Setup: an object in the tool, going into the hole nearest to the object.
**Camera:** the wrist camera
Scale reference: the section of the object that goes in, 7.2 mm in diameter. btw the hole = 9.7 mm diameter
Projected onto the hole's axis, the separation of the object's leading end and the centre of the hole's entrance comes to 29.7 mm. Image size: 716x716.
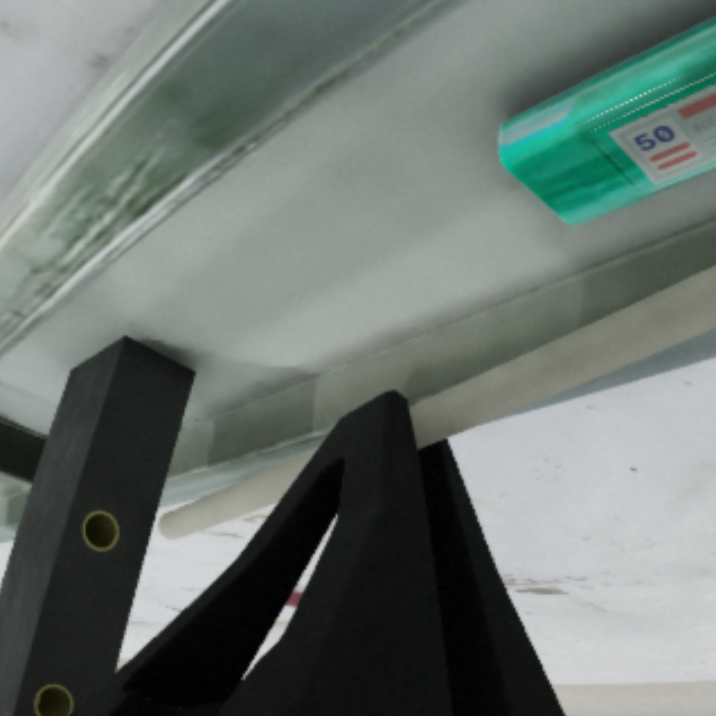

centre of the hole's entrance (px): (100, 530)
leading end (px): (169, 526)
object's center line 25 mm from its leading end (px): (219, 507)
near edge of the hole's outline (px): (85, 533)
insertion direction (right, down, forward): [-0.64, 0.24, 0.73]
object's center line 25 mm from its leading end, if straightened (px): (224, 516)
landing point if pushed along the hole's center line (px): (118, 535)
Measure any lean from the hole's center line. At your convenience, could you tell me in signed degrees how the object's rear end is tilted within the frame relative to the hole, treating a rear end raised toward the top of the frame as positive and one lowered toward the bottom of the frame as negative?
+6°
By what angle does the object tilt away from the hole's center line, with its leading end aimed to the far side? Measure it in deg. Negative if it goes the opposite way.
2
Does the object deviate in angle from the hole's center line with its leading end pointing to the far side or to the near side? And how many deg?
2 degrees to the far side
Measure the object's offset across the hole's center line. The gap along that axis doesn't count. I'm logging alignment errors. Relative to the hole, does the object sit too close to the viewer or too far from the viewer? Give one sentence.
It sits too far from the viewer.
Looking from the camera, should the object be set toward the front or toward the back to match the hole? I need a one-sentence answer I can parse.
It should be set toward the front.
